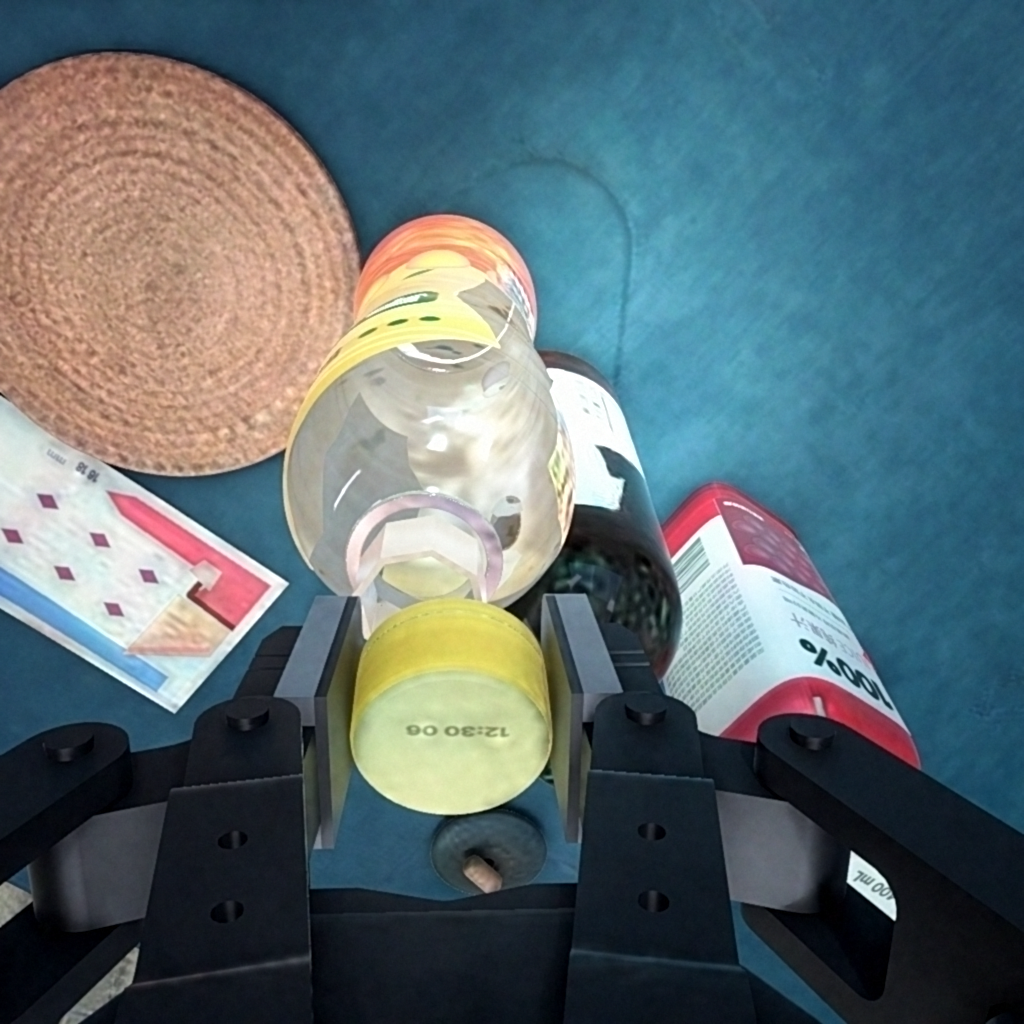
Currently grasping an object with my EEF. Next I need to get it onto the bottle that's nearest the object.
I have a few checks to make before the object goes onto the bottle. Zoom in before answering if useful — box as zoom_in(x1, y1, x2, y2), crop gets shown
zoom_in(160, 420, 570, 830)
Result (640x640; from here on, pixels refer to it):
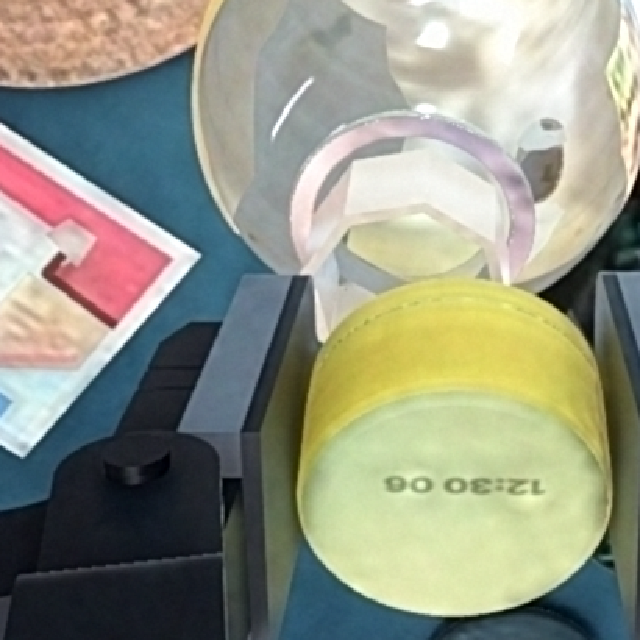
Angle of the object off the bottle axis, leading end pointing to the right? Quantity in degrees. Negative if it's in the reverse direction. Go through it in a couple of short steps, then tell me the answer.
Leading end at x=456, y=392
10 mm back along its center line: x=455, y=459
If it were straight, that would be at x=453, y=455
The difference has a component of 1.8 px to the right
At about 10.15 px/mm, that's 1.8 / 10.15 = 0.2 mm
Its rear end leans asin(0.2 / 10) = 1° that way, so its leading end points to the left
Final answer: -1
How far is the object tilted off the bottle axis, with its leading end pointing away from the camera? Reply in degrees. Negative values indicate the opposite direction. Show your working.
If it were straight, the object would be seen about 38° from end-on
It's seen about 40° from end-on
Its rear end leans 40 - 38 = 2° further from the camera, so its leading end points nearer to the camera
Final answer: -2
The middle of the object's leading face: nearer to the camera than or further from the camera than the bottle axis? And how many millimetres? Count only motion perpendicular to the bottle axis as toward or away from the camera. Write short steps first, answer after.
Leading end at x=456, y=392, bottle at x=405, y=293
Gap along the axis ≈ 22.5 mm
Pushed straight on, it lands at x=460, y=274
Its miss has a component of 21.7 px nearer to the camera
Scale that way ≈ 7.08 px/mm
Offset = 21.7 / 7.08 = 3.1 mm
Final answer: 3.1 mm nearer
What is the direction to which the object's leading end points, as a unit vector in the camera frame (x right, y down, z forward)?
[-0.05, -0.51, 0.86]
